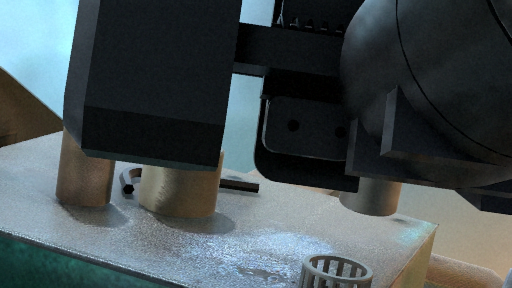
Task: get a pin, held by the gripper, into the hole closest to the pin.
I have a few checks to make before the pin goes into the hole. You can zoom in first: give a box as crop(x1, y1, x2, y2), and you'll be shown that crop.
crop(250, 98, 440, 288)
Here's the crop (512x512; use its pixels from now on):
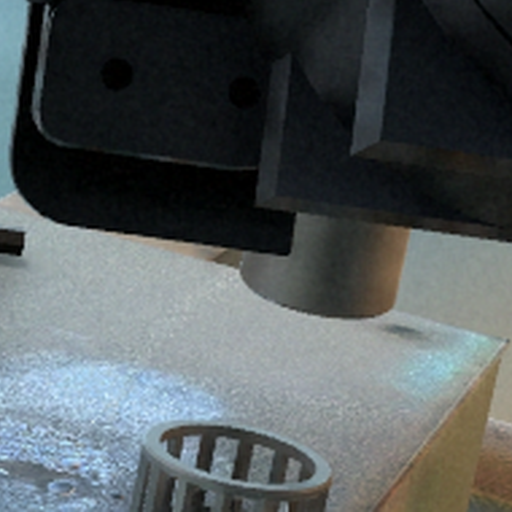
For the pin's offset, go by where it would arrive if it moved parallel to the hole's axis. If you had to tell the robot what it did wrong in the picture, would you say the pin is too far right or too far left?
I'd say it's too far right.
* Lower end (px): (316, 291)
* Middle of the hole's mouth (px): (237, 453)
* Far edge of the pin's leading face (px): (320, 267)
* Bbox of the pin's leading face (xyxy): [238, 262, 394, 321]
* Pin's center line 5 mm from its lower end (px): (324, 254)
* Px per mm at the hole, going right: 7.9
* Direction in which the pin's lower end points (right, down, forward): [-0.16, 0.95, 0.28]
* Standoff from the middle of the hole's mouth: 2.31 cm
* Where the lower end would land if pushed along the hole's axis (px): (281, 462)
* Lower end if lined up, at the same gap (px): (272, 282)
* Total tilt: 3°
